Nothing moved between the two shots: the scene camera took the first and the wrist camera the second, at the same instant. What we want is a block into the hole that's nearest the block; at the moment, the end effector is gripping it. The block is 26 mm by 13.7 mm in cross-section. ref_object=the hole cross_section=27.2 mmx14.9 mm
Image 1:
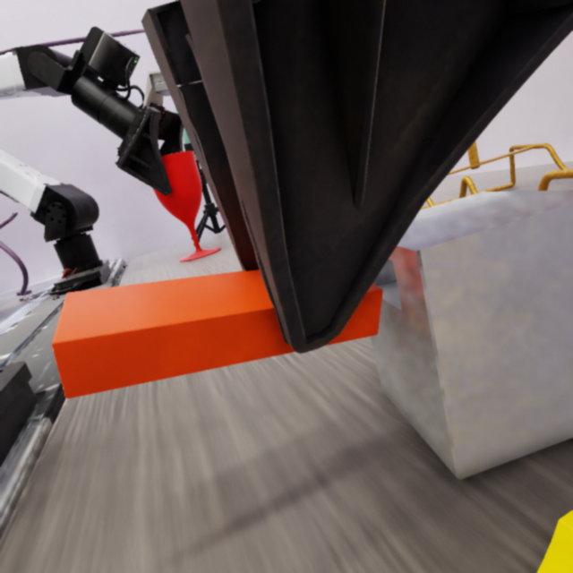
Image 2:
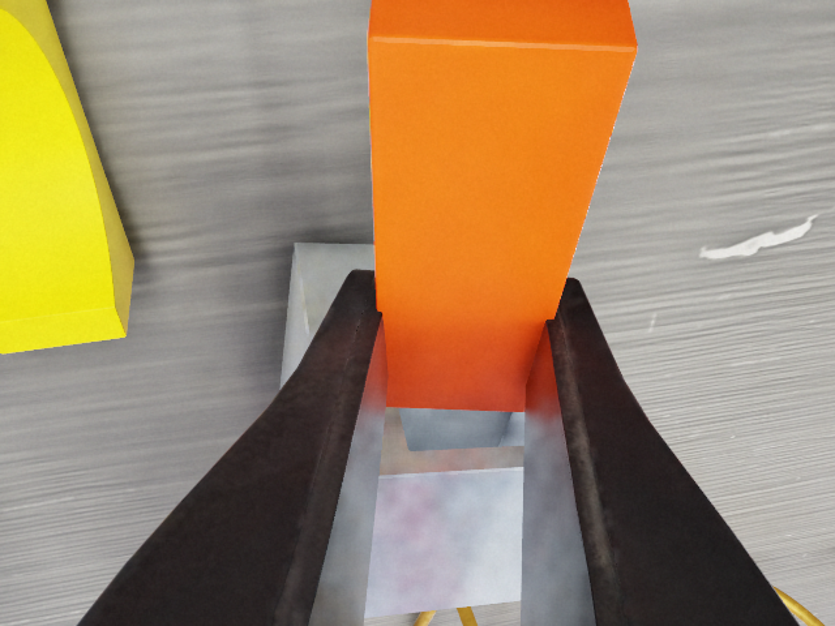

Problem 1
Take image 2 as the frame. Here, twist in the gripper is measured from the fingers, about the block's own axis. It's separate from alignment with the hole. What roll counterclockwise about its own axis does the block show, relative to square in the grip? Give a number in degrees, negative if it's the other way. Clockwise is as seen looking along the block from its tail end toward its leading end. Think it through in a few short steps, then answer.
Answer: Across its leading end, its midline runs from [381, 374] to [523, 380]
Square in the fingers, that would run from [381, 371] to [523, 383]
So it's rolled about 3° counterclockwise
Answer: 3

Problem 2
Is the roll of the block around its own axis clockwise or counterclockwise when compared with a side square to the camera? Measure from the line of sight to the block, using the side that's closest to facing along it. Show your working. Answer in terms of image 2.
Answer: Across its leading end, its midline runs from [381, 374] to [523, 380]
Square to the camera, that would run from [382, 368] to [523, 386]
So it's rolled about 6° counterclockwise
Answer: counterclockwise

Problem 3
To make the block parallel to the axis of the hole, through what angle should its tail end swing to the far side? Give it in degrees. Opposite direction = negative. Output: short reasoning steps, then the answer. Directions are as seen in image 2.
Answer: If it were straight, the block would be seen about 45° from end-on
It's seen about 30° from end-on
Its tail end leans 45 - 30 = 15° to the near side, so its leading end points to the far side
Answer: 15

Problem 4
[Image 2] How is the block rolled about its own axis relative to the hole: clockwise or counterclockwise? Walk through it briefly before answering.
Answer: Across its leading end, its midline runs from [381, 374] to [523, 380]
Matched to the hole, that would run from [382, 387] to [521, 367]
So it's rolled about 12° clockwise
Answer: clockwise

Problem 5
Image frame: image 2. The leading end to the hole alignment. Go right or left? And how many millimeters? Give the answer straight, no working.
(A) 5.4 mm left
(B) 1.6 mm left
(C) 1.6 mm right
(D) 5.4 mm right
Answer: D

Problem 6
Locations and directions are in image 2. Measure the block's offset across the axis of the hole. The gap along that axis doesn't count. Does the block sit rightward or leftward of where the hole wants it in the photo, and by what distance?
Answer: Leftward, 5.4 mm

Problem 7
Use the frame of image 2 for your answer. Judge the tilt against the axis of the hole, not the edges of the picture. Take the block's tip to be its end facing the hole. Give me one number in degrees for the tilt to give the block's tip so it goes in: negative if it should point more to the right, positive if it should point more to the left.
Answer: +5°
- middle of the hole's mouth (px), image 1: [378, 276]
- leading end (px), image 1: [356, 294]
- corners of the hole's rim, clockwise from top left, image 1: [357, 248], [392, 260], [402, 311], [366, 289]
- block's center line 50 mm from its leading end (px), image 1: [183, 322]
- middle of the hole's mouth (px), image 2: [469, 416]
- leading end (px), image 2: [452, 377]
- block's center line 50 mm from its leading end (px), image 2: [477, 185]
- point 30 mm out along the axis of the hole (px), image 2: [511, 300]
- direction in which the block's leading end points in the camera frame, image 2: [-0.02, 0.56, 0.83]
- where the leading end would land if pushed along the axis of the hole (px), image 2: [441, 411]
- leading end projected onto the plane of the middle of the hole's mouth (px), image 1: [386, 284]
